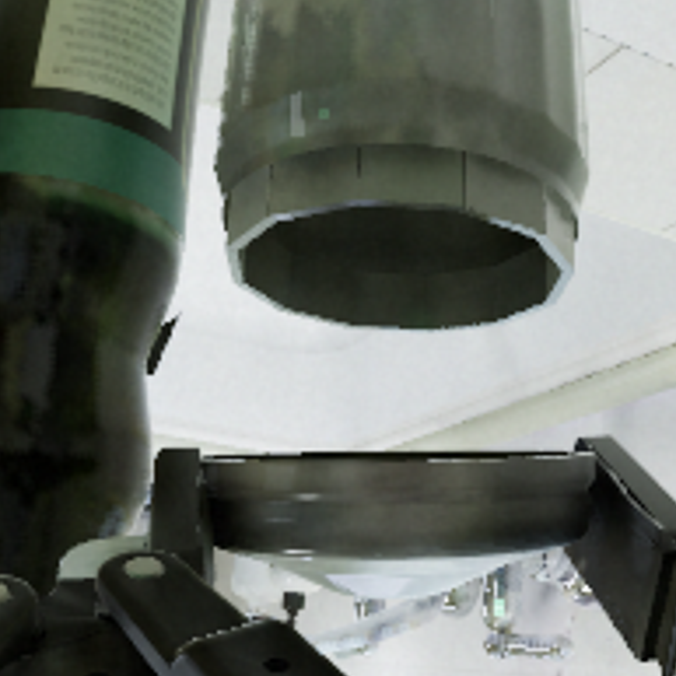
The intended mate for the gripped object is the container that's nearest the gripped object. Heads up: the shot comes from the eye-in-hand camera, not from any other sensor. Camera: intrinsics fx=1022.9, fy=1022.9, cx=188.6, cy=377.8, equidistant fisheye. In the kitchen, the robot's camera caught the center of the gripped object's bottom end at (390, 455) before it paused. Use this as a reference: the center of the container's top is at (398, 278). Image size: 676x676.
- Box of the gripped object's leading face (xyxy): [186, 449, 594, 462]
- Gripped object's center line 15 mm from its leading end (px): (390, 545)
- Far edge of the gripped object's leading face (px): (387, 450)
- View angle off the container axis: 69°
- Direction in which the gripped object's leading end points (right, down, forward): [-0.01, -1.00, 0.05]
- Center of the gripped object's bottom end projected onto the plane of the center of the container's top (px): (401, 278)
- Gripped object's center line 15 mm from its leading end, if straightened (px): (383, 544)

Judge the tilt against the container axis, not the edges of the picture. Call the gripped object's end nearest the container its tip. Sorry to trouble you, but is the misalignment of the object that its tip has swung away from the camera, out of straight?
No

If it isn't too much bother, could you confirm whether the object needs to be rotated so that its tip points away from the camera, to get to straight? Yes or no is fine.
Yes

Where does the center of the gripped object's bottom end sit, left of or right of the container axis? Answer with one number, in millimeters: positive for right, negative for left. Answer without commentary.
0.6

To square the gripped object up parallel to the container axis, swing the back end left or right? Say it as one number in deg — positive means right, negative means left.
-5

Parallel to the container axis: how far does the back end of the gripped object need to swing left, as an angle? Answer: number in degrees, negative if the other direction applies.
5
